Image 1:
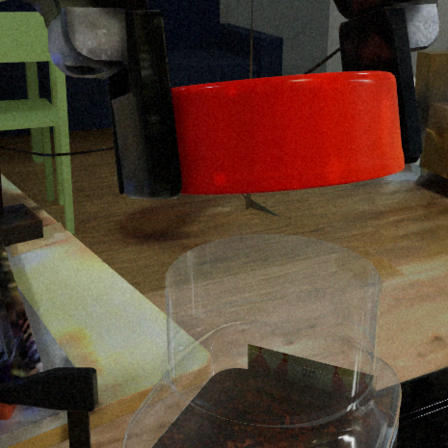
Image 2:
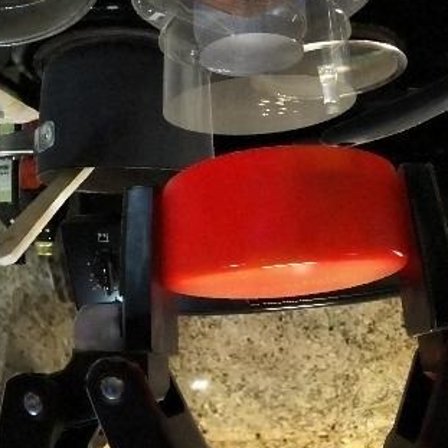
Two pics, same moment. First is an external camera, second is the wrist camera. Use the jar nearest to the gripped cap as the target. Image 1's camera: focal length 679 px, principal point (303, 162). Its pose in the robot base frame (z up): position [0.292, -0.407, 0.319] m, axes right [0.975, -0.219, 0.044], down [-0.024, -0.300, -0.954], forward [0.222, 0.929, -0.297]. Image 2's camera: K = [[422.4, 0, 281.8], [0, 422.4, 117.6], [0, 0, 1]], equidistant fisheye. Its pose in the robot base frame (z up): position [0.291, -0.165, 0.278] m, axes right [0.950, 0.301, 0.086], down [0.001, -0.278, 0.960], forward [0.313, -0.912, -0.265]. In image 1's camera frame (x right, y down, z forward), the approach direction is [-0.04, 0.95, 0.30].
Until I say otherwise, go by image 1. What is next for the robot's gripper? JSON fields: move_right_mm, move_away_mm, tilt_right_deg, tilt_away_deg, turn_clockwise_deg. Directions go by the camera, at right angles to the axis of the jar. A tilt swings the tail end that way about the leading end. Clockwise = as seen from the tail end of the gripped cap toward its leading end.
{"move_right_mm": -1.2, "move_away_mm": -4.7, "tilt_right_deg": 7, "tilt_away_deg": -12, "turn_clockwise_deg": 0}
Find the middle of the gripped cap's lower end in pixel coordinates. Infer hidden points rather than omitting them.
(284, 179)
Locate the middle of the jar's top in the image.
(275, 275)
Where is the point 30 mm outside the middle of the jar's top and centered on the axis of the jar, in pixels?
(279, 151)
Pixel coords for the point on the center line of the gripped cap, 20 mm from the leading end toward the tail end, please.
(276, 92)
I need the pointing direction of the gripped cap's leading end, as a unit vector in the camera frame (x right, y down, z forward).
[0.09, 0.99, 0.09]
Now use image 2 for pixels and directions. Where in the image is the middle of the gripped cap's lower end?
(279, 193)
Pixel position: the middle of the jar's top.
(260, 111)
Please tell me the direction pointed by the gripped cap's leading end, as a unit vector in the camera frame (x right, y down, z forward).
[-0.08, -0.87, 0.49]
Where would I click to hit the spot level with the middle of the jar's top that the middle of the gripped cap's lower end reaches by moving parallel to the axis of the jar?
(272, 106)
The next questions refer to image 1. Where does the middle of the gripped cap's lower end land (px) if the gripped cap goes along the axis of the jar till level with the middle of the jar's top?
(281, 266)
